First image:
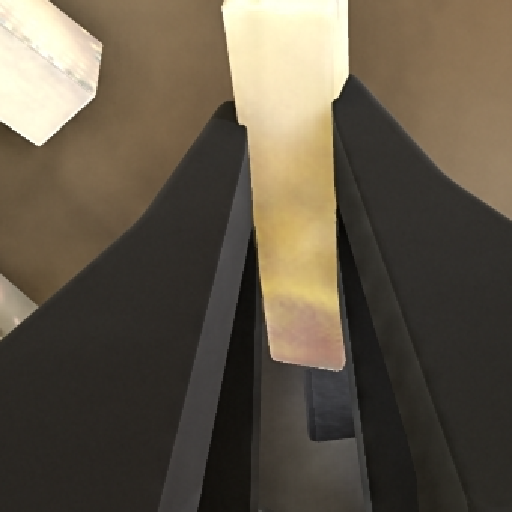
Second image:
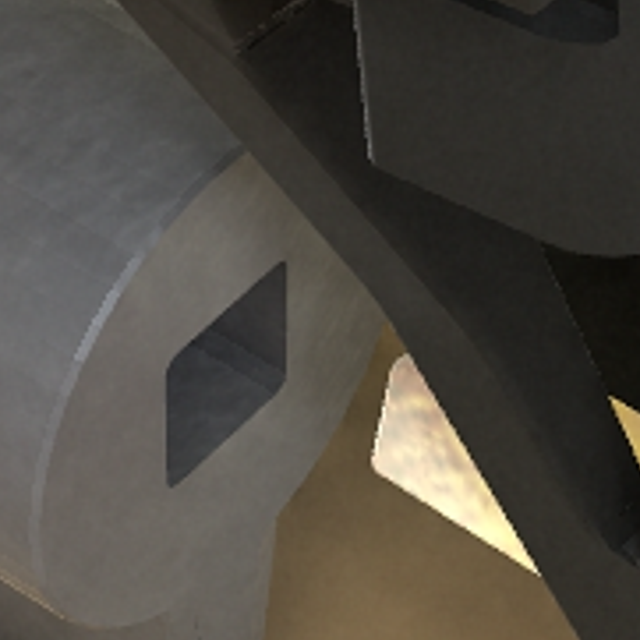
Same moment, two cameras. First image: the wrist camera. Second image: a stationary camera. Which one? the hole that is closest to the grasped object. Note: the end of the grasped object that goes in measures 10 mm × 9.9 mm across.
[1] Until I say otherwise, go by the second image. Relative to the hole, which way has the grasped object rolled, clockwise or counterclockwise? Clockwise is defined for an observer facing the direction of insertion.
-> Clockwise

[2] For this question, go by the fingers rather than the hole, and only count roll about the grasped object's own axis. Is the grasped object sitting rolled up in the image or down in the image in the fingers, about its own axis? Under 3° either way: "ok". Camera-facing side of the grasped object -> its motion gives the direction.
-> Up

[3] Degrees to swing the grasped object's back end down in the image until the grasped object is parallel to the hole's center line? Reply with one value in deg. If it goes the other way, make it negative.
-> -1

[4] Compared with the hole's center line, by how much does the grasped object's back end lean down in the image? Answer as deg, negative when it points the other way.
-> 1

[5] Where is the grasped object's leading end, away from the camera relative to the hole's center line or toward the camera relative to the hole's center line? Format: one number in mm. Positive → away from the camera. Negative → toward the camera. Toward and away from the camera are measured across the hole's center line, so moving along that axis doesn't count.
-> 0.7

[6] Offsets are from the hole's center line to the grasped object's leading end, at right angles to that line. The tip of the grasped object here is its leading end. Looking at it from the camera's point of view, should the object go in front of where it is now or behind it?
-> front

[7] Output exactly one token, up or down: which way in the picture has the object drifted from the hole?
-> up

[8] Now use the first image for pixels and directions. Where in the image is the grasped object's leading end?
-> (314, 345)

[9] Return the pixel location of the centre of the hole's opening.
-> (356, 398)

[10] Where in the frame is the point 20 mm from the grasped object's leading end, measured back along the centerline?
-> (304, 209)

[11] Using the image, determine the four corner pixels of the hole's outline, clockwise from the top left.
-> (301, 367), (400, 358), (415, 432), (308, 442)

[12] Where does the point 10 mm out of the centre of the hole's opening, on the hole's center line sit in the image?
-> (353, 341)

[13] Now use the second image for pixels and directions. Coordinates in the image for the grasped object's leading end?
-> (413, 390)

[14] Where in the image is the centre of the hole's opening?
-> (227, 374)

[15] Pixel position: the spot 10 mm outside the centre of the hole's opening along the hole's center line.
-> (337, 440)

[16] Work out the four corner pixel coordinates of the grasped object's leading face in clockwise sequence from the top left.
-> (388, 357), (462, 310), (437, 422), (364, 469)

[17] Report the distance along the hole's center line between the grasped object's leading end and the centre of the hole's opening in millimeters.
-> 12.8 mm

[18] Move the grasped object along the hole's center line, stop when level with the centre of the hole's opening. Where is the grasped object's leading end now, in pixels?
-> (271, 307)

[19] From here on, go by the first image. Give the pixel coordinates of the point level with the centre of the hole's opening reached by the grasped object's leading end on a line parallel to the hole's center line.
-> (320, 418)
